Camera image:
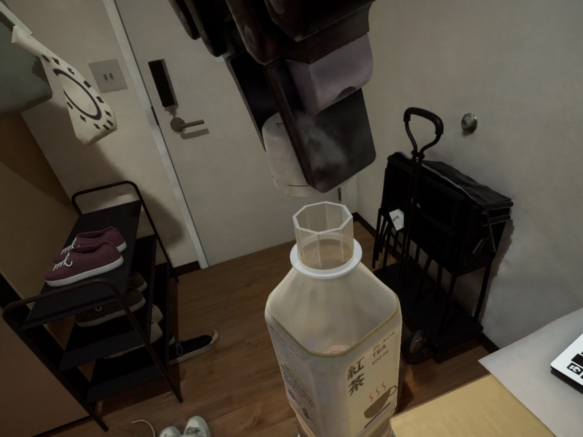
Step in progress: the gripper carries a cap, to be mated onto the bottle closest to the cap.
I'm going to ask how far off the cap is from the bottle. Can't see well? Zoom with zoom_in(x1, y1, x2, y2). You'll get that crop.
zoom_in(250, 130, 420, 300)
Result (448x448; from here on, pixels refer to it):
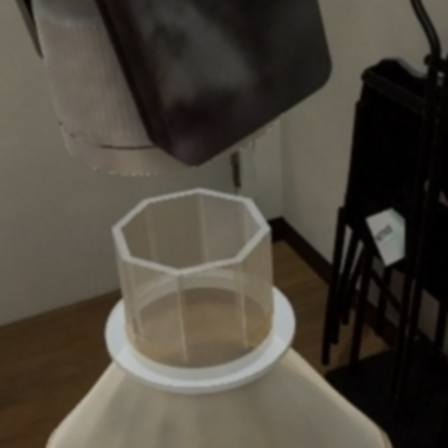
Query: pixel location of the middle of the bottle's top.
[188, 228]
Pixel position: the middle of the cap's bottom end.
[174, 111]
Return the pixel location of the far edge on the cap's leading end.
[168, 62]
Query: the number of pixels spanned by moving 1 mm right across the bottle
6.2
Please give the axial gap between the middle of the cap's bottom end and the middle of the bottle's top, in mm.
25.1 mm
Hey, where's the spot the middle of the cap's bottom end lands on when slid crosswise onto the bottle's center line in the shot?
[173, 84]
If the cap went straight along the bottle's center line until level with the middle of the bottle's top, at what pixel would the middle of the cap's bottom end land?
[190, 261]
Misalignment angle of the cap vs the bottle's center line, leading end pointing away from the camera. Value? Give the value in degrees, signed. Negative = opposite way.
+4
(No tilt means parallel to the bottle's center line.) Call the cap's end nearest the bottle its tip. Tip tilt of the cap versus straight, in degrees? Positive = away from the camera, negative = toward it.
+4°
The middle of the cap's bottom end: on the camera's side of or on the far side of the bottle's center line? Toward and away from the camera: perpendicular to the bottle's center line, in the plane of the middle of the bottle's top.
Camera's side
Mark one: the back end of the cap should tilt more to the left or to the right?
right
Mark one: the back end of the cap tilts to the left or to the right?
left
